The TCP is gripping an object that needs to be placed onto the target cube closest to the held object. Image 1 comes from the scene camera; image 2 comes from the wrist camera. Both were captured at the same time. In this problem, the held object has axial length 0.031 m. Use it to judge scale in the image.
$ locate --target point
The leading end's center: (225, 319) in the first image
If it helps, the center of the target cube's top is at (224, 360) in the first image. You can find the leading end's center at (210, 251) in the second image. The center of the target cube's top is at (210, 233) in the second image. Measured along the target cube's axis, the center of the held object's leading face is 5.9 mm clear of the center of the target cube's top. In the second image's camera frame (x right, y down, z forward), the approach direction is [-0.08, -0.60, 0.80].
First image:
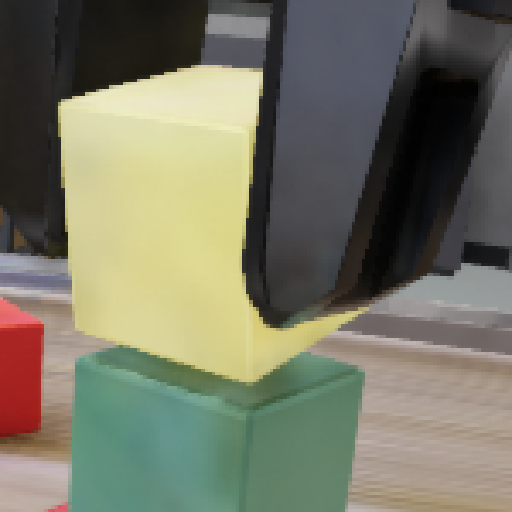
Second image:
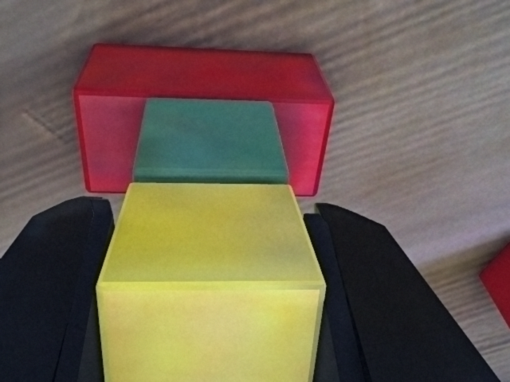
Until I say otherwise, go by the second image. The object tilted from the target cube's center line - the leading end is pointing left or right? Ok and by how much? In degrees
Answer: 0°
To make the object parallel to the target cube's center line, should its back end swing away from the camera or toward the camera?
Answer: Away
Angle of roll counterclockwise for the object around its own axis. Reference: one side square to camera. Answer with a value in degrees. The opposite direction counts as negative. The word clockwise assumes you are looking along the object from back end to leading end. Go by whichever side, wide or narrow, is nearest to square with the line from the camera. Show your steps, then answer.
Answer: Across its leading end, its midline runs from (132, 251) to (285, 251)
Square to the camera, that would run from (132, 253) to (285, 249)
So it's rolled about 1° clockwise
Answer: -1
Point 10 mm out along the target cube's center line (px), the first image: (231, 288)
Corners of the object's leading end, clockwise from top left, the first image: (73, 331), (205, 266), (373, 308), (251, 387)
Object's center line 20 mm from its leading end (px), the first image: (223, 174)
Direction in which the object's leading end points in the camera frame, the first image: [0.01, 0.88, 0.47]
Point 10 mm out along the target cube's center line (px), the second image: (211, 269)
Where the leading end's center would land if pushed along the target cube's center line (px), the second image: (209, 230)
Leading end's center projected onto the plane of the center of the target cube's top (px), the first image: (221, 361)
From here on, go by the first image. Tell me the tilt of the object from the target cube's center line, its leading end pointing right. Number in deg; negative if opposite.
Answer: +6
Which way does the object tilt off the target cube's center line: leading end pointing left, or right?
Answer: Right
